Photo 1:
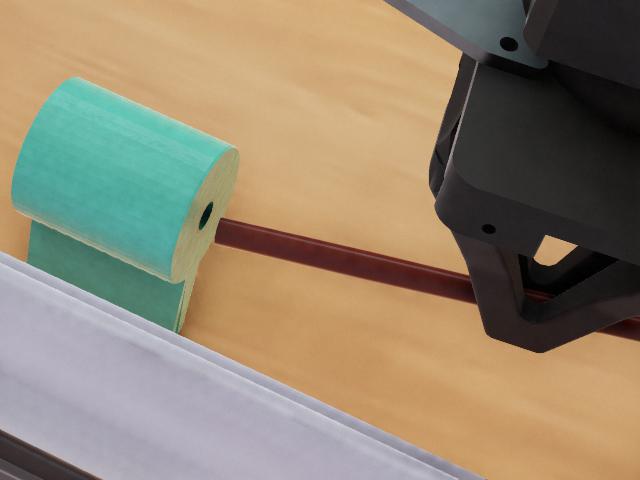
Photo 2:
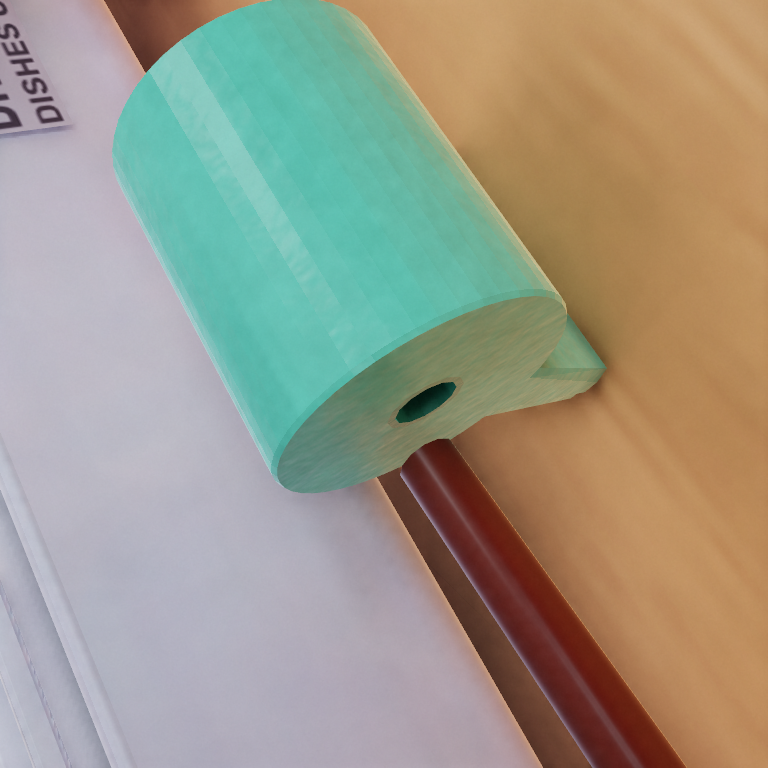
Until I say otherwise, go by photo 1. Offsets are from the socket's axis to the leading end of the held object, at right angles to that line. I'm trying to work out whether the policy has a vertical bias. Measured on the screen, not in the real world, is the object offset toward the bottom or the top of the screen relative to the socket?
Bottom

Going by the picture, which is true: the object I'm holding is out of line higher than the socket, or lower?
lower

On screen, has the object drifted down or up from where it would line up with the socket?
Down

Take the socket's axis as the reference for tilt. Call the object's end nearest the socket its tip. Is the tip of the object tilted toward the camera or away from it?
toward

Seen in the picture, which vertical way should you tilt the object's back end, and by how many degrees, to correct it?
Down, 11°

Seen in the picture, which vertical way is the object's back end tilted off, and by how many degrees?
Up, 11°

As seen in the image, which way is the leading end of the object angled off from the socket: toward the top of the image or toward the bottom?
bottom

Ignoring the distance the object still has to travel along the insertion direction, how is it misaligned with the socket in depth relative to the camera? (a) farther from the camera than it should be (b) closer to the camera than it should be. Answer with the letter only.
b
